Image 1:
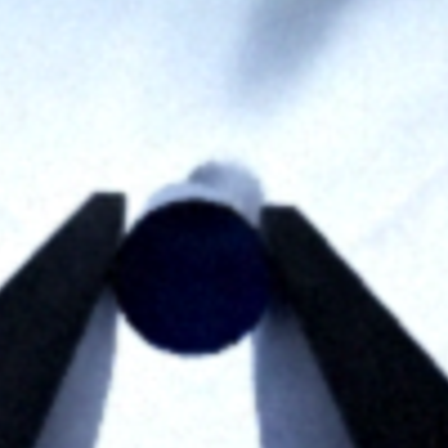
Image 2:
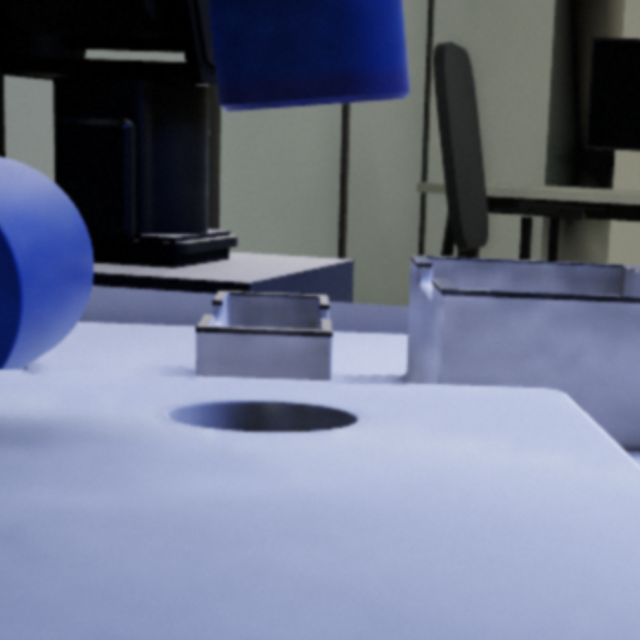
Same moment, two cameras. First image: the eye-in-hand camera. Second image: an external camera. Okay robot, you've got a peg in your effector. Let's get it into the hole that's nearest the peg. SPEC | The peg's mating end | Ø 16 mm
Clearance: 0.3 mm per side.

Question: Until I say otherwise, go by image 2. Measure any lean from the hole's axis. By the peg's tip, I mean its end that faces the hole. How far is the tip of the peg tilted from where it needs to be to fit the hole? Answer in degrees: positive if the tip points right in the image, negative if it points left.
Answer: +7°
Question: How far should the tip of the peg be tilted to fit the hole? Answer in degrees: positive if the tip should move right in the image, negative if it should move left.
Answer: -7°
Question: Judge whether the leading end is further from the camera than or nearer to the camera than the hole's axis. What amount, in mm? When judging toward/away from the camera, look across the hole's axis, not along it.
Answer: Nearer, 4 mm
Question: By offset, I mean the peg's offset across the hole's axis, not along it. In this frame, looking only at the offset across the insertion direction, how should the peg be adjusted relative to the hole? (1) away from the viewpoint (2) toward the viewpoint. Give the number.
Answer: 1
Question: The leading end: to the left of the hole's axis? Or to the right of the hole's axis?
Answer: Right
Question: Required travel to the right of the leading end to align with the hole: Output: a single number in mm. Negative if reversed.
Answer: -4
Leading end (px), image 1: (185, 229)
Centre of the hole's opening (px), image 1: (222, 201)
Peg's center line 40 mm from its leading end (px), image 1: (188, 264)
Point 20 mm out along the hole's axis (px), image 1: (220, 220)
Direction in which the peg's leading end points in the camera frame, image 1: [0.02, -0.05, 1.00]
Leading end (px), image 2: (316, 105)
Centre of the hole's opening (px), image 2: (263, 415)
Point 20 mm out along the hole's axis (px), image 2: (266, 189)
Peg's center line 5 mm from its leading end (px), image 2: (310, 43)
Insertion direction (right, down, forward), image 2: [-0.05, 0.97, 0.23]
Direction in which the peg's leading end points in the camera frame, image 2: [0.07, 0.96, 0.26]
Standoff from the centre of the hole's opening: 27 mm
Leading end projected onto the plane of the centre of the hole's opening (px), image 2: (308, 423)
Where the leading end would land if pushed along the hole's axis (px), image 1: (193, 202)
